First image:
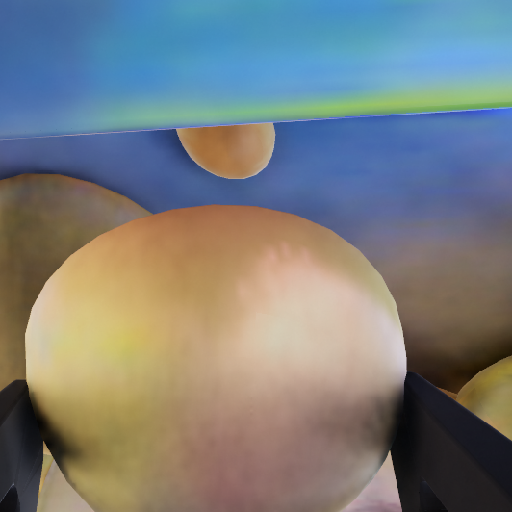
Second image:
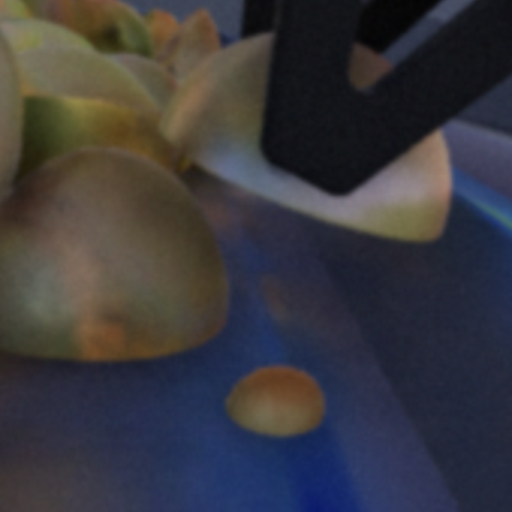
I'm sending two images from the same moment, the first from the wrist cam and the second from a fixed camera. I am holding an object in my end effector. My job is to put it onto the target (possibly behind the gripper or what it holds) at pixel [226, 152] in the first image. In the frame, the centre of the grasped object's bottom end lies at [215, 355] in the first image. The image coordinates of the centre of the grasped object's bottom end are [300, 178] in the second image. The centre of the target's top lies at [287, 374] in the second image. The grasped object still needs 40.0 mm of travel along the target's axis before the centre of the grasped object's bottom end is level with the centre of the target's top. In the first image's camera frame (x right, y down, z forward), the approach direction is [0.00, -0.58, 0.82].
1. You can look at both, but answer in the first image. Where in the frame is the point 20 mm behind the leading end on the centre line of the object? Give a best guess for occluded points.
[220, 474]

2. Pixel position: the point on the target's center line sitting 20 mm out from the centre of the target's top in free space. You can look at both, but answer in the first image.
[233, 224]

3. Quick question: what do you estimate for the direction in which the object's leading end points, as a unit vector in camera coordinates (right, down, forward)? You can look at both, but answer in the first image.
[0.01, -0.51, 0.86]

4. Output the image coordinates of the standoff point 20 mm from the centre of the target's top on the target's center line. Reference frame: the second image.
[314, 289]

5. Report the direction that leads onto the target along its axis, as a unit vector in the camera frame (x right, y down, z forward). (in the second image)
[-0.26, 0.90, 0.35]

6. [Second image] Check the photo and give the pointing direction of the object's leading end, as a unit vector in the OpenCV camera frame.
[-0.34, 0.88, 0.33]

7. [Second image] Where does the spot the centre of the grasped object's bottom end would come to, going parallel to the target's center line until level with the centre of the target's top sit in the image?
[247, 357]

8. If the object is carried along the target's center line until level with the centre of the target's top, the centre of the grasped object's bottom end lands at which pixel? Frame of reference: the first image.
[206, 187]

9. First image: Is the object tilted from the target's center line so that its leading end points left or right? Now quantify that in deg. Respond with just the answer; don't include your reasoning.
0°

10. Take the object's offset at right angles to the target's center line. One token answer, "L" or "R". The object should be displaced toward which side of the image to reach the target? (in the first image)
R

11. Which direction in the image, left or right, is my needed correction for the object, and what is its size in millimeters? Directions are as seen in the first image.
Right, 4.3 mm

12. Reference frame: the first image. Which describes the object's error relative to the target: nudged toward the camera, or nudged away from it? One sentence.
It's nudged away from the camera.

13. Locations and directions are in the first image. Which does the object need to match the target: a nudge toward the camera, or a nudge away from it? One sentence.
It needs a nudge toward the camera.

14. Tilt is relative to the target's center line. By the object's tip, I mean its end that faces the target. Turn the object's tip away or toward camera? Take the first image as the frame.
toward
